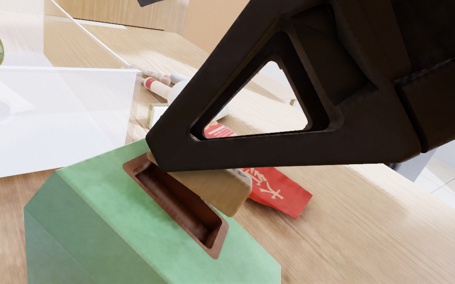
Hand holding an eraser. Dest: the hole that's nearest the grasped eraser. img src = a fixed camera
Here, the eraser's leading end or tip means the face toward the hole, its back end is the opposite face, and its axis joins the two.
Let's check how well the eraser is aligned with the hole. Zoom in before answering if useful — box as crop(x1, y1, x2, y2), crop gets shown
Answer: crop(50, 84, 250, 284)
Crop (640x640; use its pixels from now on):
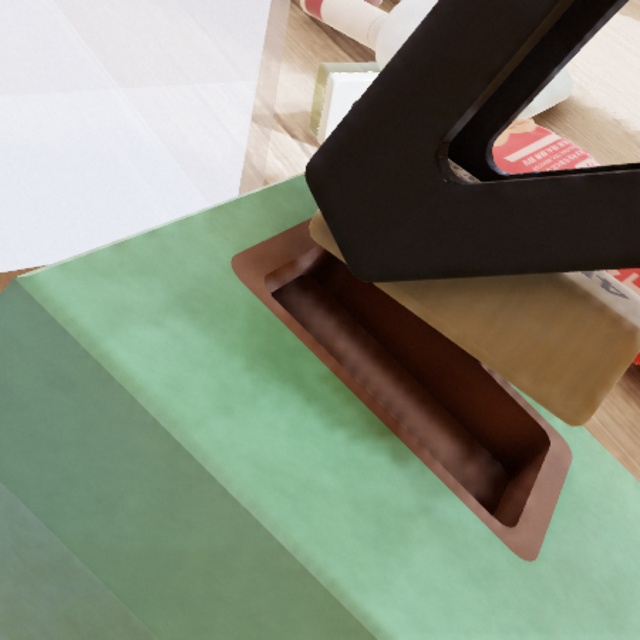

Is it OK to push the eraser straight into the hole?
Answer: Not yet. Tilt the eraser's back end 9.9 degrees down in the image and 8.3 degrees towards the camera, pivoting on its leading end. Move the eraser 1 mm down in the image and 3 mm towards the camera. Then guide it straight in.

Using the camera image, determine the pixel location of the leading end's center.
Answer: (458, 315)

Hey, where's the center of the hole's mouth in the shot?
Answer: (420, 367)

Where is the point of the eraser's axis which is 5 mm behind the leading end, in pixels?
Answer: (481, 283)

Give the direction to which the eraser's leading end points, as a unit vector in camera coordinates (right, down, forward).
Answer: [-0.58, 0.81, 0.08]

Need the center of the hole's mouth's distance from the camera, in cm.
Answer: 12.4 cm

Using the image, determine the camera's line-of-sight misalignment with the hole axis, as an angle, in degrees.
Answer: 63.3

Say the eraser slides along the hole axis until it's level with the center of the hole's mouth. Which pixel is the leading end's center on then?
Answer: (420, 353)
